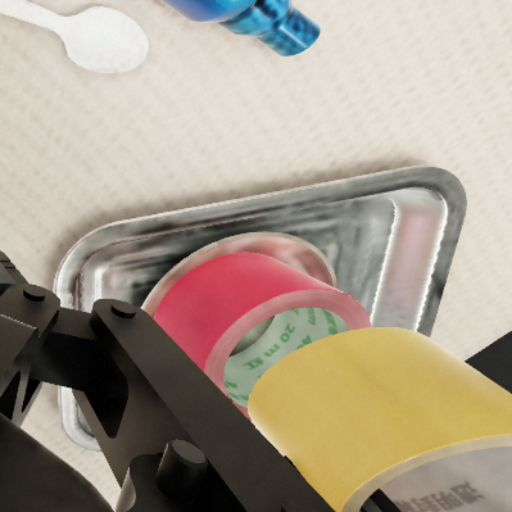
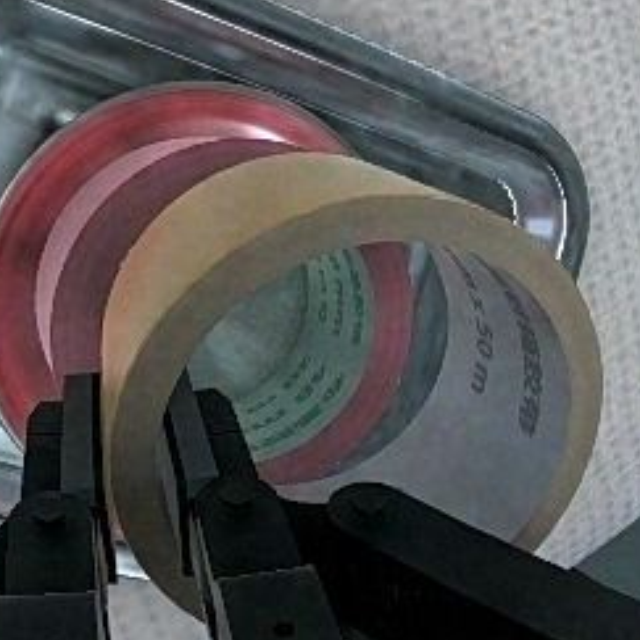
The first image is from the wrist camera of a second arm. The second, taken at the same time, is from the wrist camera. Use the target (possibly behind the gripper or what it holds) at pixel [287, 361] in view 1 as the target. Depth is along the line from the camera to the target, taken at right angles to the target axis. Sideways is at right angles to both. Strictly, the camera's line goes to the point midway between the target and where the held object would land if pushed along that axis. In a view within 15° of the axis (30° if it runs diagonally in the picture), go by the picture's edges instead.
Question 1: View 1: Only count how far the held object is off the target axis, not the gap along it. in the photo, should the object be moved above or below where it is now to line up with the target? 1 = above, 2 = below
2
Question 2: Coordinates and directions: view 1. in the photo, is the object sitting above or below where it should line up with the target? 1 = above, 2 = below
1
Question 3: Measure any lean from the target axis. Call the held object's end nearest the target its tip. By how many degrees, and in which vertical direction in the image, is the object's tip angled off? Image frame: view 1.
10° up
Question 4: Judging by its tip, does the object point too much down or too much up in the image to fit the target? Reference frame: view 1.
up
